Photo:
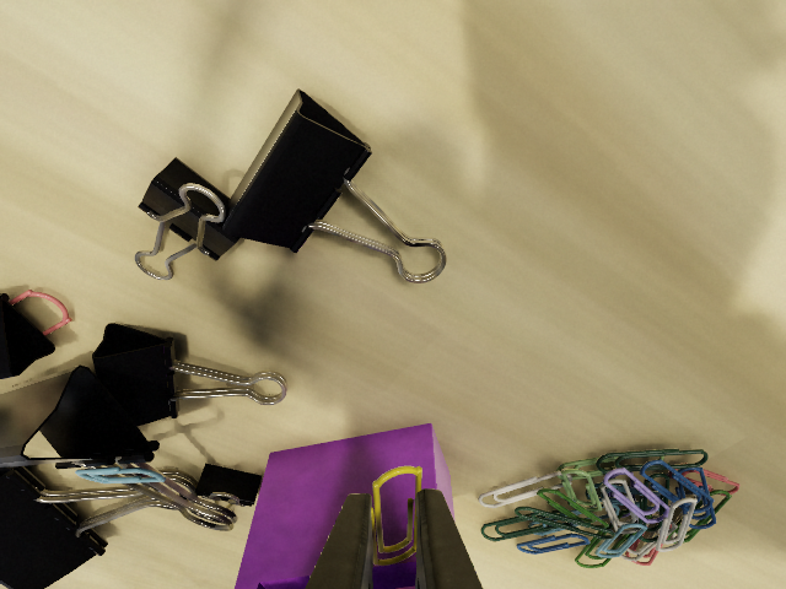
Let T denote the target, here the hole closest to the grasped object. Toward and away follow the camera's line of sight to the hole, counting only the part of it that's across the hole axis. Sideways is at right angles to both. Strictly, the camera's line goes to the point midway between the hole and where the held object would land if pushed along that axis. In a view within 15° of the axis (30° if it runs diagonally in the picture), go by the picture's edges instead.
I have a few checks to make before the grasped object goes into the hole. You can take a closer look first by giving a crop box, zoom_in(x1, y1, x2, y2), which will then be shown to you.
zoom_in(300, 419, 470, 589)
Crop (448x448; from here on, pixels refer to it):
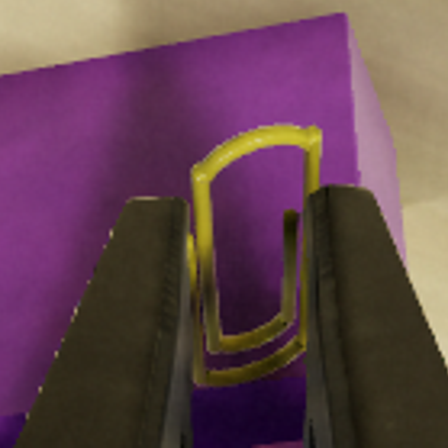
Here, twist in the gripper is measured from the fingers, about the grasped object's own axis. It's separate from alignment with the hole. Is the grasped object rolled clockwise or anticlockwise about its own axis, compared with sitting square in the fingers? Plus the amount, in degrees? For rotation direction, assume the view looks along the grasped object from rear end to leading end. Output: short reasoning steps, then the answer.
Across its leading end, its midline runs from (213, 388) to (291, 361)
Square in the fingers, that would run from (211, 375) to (294, 374)
So it's rolled about 18° anticlockwise
So: anticlockwise, 18°
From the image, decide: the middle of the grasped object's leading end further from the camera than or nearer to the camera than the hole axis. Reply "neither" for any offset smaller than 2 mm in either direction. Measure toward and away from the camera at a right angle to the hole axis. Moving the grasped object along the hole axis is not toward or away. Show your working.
Leading end at (252, 375), hole at (233, 415)
Gap along the axis ≈ 0.9 mm
Pushed straight in, it lands at (255, 379)
Its miss has a component of 14.4 px further from the camera
Scale that way ≈ 10.68 px/mm
Offset = 14.4 / 10.68 = 1.3 mm
So: neither
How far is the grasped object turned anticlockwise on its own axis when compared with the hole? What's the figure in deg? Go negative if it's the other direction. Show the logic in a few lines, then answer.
Across its leading end, its midline runs from (213, 388) to (291, 361)
Matched to the hole, that would run from (211, 375) to (294, 374)
So it's rolled about 17° anticlockwise
So: 17
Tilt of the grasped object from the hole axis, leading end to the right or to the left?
left
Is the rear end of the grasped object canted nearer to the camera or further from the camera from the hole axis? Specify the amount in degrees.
nearer, 12°
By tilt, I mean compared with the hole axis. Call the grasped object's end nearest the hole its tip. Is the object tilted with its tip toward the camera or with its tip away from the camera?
It's tilted 12° with its tip away from the camera.
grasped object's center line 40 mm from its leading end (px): (247, 146)
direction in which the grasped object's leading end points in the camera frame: [0.01, 0.77, 0.64]
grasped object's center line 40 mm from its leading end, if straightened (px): (103, 118)
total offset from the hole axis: 3.5 mm
